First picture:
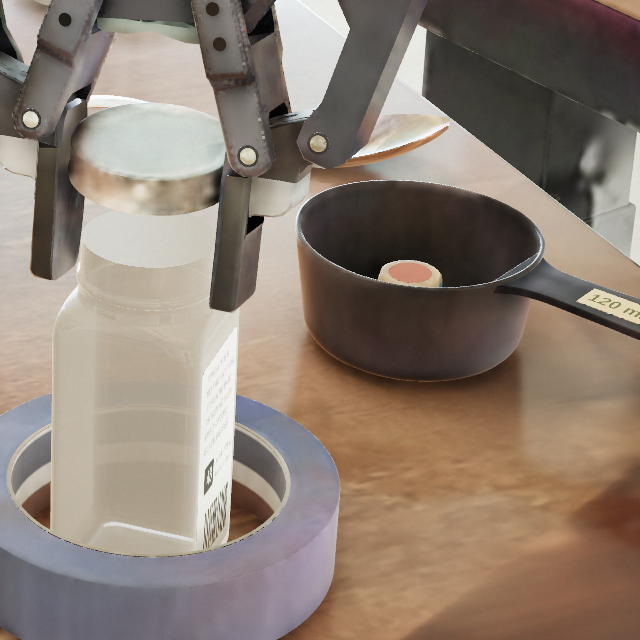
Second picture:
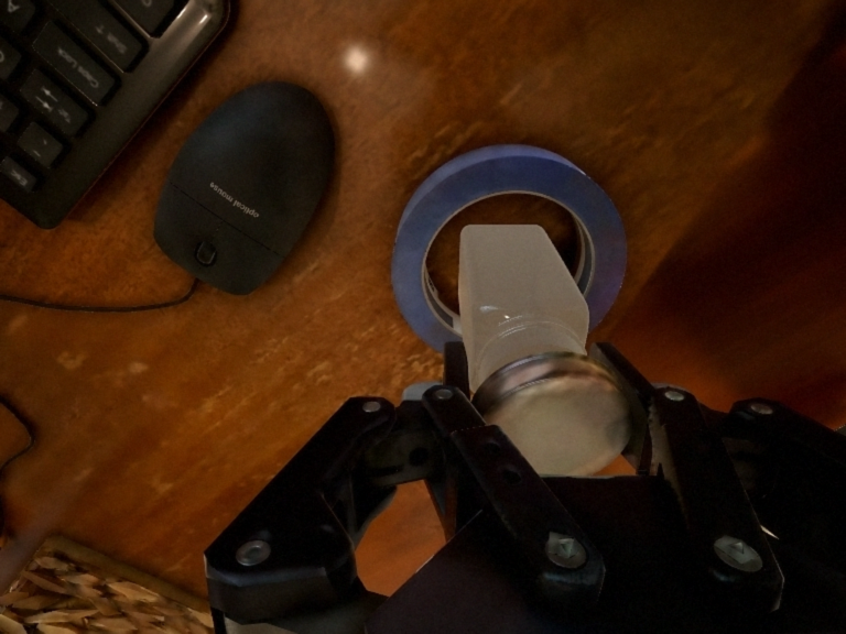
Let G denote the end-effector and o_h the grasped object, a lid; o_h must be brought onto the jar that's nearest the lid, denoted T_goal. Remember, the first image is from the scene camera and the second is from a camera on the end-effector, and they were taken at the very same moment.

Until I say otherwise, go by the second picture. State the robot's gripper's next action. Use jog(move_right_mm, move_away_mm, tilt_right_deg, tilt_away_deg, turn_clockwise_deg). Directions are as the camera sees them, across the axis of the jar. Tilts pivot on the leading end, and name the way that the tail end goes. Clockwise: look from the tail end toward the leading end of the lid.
jog(-0.4, 5.4, -1, -4, 0)
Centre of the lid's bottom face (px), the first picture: (152, 174)
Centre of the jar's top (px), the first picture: (149, 236)
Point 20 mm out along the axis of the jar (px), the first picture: (151, 168)
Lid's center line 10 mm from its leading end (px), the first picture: (154, 141)
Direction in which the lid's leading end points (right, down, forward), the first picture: [-0.07, 0.84, 0.53]
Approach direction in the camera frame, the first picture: [-0.06, 0.88, 0.48]
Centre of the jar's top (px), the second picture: (537, 390)
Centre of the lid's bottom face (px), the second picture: (544, 410)
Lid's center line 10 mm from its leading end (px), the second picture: (552, 436)
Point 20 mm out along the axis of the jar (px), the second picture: (549, 434)
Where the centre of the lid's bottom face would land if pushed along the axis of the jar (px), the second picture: (534, 377)
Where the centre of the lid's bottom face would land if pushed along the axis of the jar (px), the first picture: (151, 227)
